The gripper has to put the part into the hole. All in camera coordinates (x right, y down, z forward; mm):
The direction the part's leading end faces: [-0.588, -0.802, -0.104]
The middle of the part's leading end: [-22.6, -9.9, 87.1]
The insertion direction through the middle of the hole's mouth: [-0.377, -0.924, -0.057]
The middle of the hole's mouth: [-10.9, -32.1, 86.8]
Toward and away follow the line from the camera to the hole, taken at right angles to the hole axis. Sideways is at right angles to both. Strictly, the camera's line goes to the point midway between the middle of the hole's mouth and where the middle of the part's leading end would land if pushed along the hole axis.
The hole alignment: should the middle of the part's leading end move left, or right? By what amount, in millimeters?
right, 19.2 mm
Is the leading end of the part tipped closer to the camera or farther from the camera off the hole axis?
closer
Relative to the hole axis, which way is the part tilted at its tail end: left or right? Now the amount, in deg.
right, 14°
